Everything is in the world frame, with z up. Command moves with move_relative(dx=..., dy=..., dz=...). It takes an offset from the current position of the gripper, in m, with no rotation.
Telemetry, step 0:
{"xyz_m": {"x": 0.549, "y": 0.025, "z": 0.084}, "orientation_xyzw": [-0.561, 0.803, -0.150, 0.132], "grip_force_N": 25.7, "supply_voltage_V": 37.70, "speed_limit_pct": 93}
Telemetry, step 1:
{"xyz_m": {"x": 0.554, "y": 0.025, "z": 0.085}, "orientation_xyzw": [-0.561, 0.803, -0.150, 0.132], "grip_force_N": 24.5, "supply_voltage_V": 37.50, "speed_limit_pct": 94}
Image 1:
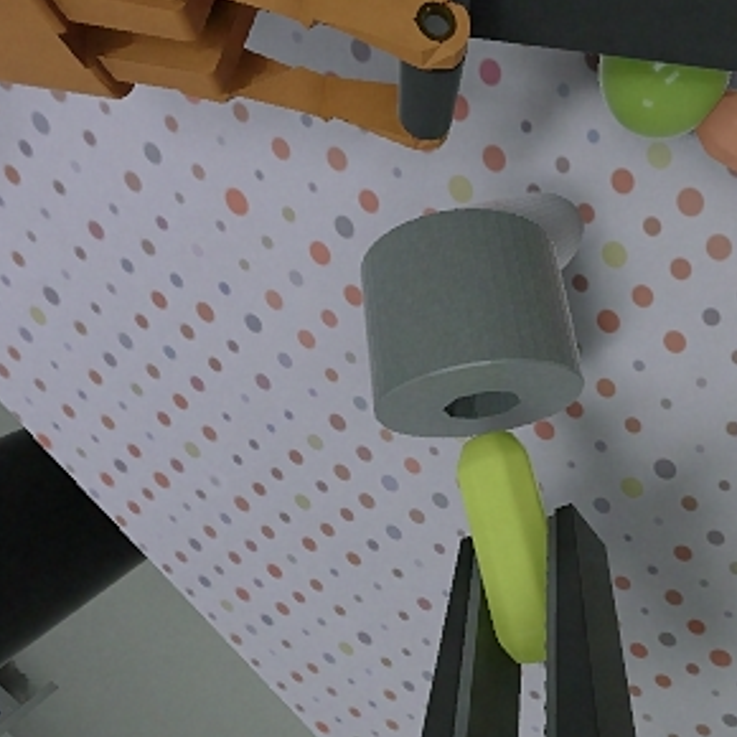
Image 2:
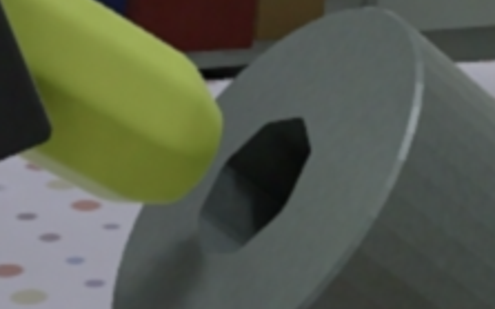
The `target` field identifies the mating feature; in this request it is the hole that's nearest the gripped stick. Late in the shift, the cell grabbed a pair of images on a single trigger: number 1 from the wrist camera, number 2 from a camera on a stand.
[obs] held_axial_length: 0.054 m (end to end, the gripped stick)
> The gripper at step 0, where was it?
{"x": 0.549, "y": 0.025, "z": 0.084}

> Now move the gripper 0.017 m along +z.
move_relative(dx=0.000, dy=0.000, dz=0.017)

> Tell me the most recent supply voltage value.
37.50 V
